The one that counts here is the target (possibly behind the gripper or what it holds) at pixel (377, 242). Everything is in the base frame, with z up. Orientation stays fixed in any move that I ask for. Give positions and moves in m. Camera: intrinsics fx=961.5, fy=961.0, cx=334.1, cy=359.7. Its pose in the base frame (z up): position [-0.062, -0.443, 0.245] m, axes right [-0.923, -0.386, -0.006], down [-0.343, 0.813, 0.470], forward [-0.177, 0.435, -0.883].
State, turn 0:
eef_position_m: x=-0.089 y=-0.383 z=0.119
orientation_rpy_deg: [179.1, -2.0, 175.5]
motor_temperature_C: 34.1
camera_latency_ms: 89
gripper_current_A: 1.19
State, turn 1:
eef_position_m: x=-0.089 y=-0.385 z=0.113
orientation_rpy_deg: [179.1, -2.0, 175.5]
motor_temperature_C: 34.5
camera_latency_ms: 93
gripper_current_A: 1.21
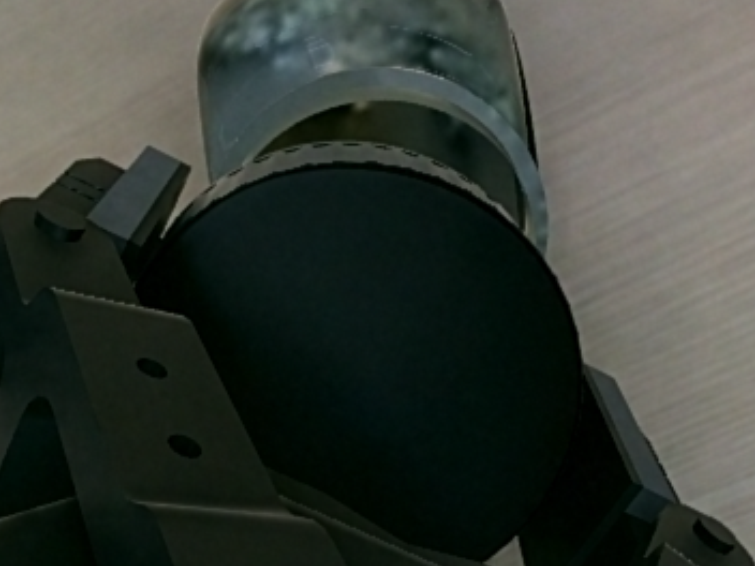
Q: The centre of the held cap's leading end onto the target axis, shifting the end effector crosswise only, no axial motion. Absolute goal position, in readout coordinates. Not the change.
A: x=-0.093 y=-0.391 z=0.113

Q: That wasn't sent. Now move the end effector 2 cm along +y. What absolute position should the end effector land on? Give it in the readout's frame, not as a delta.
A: x=-0.089 y=-0.365 z=0.113
